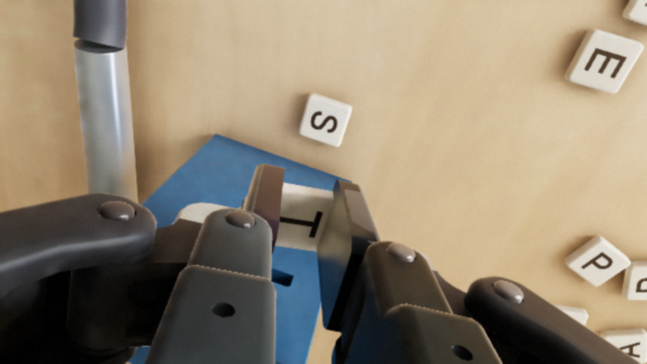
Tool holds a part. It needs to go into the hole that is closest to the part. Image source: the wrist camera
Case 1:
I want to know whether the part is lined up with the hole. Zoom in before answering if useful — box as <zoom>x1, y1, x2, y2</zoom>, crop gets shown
<zoom>170, 150, 350, 330</zoom>
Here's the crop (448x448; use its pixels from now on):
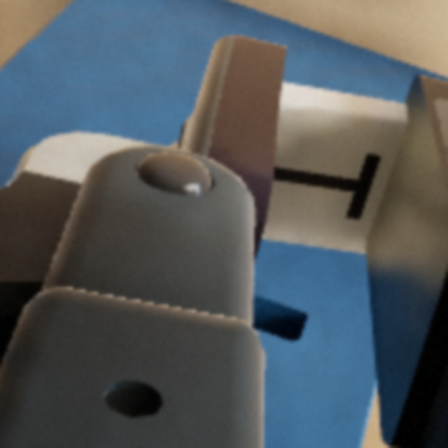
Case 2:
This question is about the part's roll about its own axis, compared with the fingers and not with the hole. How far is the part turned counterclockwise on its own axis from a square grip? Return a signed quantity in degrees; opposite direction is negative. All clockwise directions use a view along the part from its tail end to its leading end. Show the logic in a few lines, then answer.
Across its leading end, its midline runs from (218, 224) to (376, 247)
Square in the fingers, that would run from (218, 218) to (377, 253)
So it's rolled about 7° counterclockwise
So: +7
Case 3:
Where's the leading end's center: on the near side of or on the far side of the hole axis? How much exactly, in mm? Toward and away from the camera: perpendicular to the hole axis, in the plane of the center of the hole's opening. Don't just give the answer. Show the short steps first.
Leading end at (298, 236), hole at (226, 301)
Gap along the axis ≈ 16.1 mm
Pushed straight in, it lands at (265, 336)
Its miss has a component of 22.5 px to the near side
Scale that way ≈ 5.68 px/mm
Offset = 22.5 / 5.68 = 4.0 mm
So: Near side, 4.0 mm
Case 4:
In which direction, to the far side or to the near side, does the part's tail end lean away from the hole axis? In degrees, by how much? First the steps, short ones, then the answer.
Leading end at (298, 236)
10 mm back along its center line: (320, 167)
If it were straight, that would be at (321, 167)
The difference has a component of 0.3 px to the far side
At about 5.16 px/mm, that's 0.3 / 5.16 = 0.1 mm
Its tail end leans asin(0.1 / 10) = 1° that way, so its leading end points to the near side
So: Far side, 1 degree
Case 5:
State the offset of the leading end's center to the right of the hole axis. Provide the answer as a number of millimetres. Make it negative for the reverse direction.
+5.9
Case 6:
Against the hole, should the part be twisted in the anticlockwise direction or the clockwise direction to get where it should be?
clockwise
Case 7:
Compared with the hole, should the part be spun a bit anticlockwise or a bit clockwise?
clockwise
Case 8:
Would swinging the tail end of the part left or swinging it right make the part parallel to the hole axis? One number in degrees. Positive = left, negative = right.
-1
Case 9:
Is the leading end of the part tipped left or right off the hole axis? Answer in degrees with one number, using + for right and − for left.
+1
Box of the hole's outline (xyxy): [141, 260, 309, 344]
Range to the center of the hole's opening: 14.3 cm
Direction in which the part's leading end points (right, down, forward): [-0.27, 0.83, 0.49]
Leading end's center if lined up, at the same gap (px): (256, 201)
